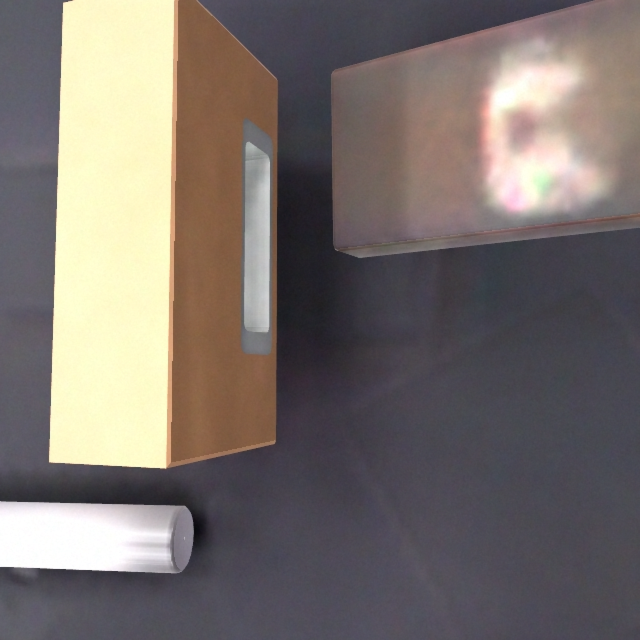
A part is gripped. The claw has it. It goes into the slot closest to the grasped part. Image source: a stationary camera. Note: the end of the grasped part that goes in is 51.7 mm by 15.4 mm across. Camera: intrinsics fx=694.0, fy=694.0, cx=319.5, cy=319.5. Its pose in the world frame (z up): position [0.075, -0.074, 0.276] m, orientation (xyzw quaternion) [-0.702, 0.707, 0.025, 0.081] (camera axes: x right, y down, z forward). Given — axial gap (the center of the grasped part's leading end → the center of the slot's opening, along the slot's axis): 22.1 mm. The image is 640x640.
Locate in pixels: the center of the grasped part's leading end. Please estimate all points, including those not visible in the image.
(342, 165)
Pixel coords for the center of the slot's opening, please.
(257, 239)
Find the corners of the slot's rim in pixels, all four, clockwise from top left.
(245, 139), (270, 156), (269, 333), (244, 330)
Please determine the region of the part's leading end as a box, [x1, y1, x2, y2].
[328, 69, 355, 258]
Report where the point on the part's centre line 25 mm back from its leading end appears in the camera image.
(424, 150)
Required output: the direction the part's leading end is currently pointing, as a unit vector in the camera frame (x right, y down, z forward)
[-0.86, 0.05, 0.51]
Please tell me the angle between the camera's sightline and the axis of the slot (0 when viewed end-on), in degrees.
65
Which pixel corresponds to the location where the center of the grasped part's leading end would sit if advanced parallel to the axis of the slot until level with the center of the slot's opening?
(271, 173)
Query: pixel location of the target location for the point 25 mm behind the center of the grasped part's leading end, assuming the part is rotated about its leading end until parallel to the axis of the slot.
(429, 156)
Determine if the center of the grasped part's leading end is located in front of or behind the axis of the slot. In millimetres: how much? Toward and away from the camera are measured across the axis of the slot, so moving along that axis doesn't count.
14.4 mm behind
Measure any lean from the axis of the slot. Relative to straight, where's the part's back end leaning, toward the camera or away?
It's leaning toward the camera.
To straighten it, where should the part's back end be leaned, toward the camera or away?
It should be leaned away from the camera.
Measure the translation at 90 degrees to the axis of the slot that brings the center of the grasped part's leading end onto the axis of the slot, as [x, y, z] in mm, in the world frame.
[-21.3, 1.8, 8.9]
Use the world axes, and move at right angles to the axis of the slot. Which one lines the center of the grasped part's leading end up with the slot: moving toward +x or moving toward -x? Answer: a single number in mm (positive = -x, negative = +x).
21.3
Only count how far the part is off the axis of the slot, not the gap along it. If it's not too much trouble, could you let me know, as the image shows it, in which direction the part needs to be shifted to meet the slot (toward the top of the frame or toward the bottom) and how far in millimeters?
Toward the bottom of the frame, 18.2 mm
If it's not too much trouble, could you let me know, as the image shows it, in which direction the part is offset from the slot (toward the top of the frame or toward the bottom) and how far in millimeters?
Toward the top of the frame, 18.2 mm
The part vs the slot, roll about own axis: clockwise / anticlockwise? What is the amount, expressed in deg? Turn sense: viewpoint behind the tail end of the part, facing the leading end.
0°
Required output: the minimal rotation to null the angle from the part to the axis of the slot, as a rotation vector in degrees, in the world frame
[10, 0, 0]
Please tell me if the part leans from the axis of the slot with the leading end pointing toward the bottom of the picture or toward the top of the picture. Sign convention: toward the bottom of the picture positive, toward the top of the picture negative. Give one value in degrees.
3
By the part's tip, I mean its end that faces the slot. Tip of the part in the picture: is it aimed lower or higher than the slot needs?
lower
